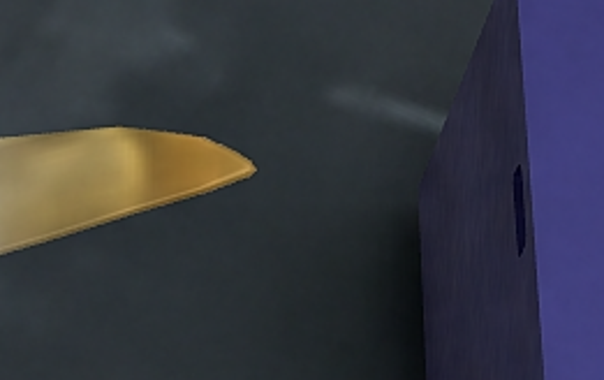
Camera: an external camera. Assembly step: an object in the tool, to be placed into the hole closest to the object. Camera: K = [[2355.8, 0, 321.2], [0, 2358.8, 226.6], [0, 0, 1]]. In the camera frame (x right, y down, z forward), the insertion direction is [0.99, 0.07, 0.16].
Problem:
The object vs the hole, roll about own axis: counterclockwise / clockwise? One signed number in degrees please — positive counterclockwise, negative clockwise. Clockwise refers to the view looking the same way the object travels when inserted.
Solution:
-23
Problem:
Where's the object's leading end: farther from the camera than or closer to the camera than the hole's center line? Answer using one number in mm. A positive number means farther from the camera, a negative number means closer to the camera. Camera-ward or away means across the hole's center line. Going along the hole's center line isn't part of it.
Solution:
-8.2
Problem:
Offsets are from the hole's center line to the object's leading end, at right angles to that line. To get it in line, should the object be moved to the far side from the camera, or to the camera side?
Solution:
To the far side from the camera, 8.2 mm.
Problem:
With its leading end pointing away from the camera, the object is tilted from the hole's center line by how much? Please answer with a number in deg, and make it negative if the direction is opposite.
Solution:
-7
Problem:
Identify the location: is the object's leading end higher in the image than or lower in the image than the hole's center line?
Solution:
higher
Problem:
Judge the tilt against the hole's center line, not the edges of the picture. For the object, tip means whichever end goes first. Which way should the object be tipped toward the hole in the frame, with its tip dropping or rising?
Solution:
dropping
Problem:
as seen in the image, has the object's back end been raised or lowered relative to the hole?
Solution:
it's been lowered.
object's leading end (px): (256, 165)
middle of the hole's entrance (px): (519, 209)
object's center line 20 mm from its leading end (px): (44, 179)
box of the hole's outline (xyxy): [512, 163, 525, 256]
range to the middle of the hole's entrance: 23.6 cm
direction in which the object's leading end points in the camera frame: [1.00, -0.07, 0.04]
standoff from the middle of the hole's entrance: 27.8 mm
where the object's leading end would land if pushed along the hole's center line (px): (541, 186)
